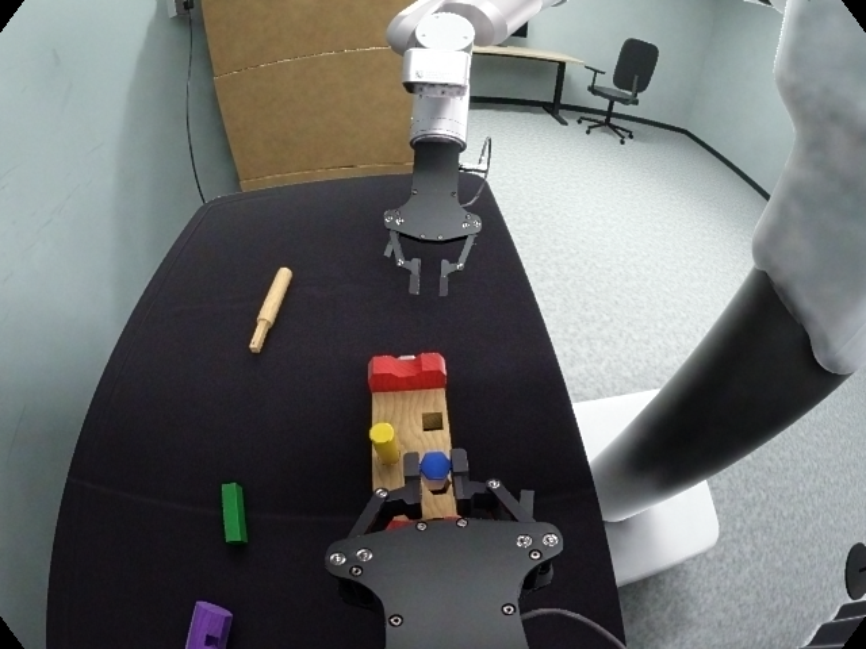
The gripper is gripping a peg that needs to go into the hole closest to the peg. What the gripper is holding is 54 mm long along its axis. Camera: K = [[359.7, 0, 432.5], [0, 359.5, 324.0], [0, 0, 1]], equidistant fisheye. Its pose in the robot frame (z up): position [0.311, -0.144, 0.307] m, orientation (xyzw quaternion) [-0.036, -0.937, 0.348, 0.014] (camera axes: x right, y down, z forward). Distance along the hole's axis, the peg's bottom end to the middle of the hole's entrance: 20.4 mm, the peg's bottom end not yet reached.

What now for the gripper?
Swing the peg's upper end 9° away from the camera, pivoting on its bottom. Shift the peg 2.9 mm right and 2.0 mm away from the camera. Then slide it straight in.
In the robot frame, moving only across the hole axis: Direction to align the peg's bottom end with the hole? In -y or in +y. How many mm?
1.7 mm -y
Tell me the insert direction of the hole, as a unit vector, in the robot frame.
[0.00, 0.00, -1.00]
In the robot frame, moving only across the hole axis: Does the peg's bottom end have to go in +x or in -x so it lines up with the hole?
-x
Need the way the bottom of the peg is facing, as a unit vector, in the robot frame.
[-0.01, -0.15, -0.99]
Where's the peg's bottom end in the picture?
(434, 478)
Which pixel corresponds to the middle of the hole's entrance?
(438, 484)
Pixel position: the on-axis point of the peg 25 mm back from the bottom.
(434, 473)
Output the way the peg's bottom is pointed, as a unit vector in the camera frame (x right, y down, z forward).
[0.00, 0.53, 0.85]
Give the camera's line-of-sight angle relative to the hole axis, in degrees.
15
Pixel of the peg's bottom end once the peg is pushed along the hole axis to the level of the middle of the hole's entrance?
(434, 486)
